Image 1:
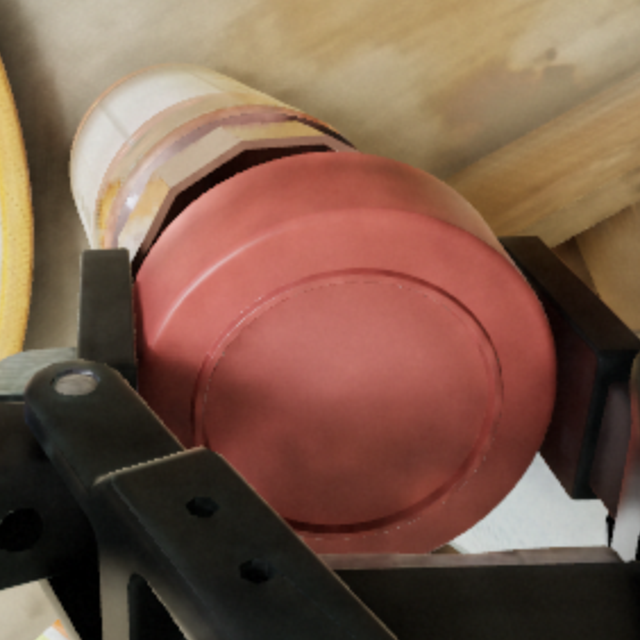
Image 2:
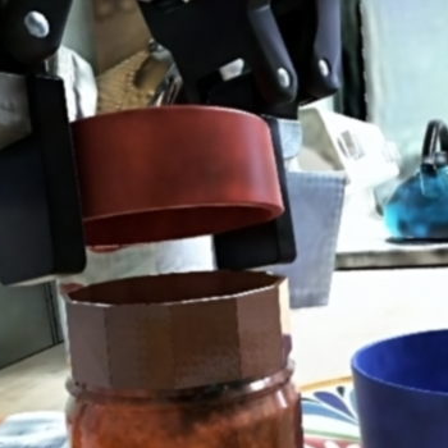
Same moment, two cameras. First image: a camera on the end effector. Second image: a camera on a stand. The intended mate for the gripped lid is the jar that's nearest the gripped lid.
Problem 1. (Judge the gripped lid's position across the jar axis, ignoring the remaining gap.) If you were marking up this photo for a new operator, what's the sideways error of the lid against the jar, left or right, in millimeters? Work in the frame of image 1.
Right, 1.1 mm

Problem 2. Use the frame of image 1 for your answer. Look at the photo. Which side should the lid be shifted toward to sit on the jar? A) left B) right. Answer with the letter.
A

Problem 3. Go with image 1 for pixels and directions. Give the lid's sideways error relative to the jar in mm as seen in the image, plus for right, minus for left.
+1.1 mm

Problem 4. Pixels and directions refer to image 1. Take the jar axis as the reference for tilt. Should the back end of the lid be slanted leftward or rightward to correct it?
It should be slanted rightward.

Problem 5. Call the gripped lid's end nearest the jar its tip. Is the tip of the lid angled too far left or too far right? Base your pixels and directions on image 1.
Too far right

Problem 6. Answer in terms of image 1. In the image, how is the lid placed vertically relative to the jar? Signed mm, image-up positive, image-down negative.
-3.1 mm

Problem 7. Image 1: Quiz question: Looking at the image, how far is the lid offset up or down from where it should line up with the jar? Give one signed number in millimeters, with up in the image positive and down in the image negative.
-3.1 mm

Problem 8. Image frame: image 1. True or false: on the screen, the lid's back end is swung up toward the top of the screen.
False

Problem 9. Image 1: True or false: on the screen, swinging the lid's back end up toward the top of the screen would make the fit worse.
False
